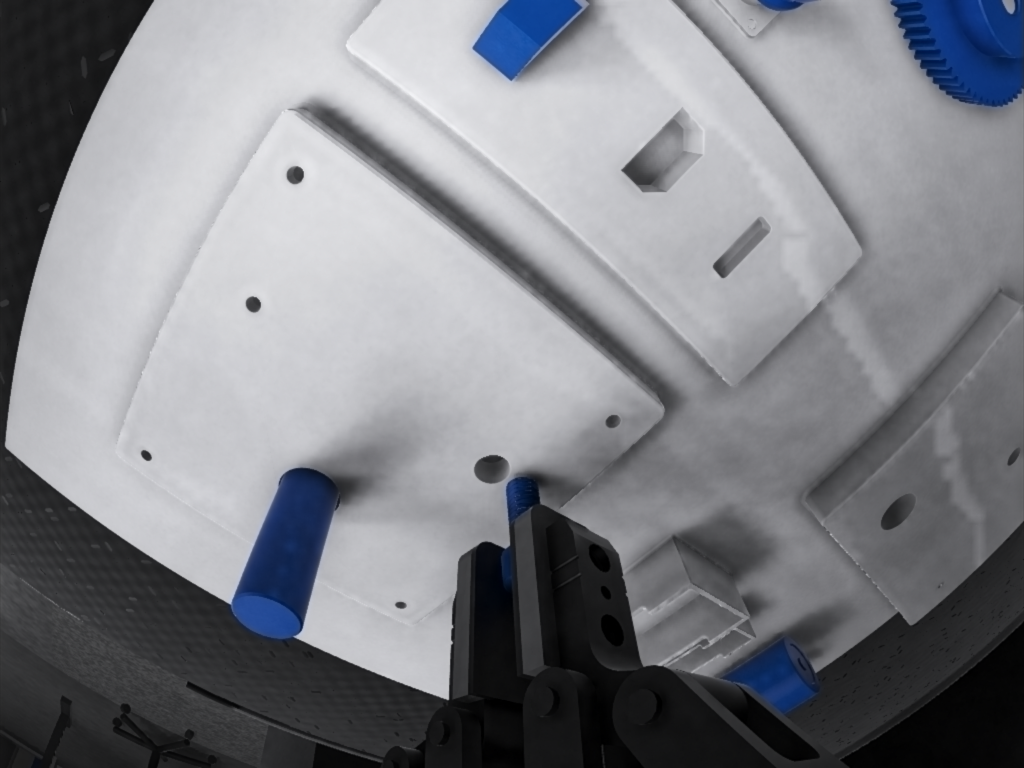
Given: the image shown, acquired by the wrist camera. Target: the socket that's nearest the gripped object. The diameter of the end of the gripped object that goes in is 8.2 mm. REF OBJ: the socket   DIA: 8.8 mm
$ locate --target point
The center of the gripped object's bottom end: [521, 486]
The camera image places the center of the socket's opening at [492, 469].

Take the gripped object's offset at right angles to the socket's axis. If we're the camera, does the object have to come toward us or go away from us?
toward us
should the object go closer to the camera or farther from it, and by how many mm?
closer to the camera, 5 mm
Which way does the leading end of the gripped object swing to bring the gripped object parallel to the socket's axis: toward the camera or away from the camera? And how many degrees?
11° away
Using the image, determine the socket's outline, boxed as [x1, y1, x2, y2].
[474, 455, 510, 483]
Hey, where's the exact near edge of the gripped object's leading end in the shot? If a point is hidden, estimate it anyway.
[521, 475]
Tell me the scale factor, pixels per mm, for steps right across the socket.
4.0
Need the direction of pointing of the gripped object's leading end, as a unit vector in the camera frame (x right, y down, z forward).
[-0.07, -0.64, 0.77]
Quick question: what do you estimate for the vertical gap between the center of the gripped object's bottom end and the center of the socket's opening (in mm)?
2
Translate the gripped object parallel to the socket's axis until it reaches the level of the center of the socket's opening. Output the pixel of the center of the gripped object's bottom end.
[521, 482]
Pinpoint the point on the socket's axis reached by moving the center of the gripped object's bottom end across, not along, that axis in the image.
[492, 473]
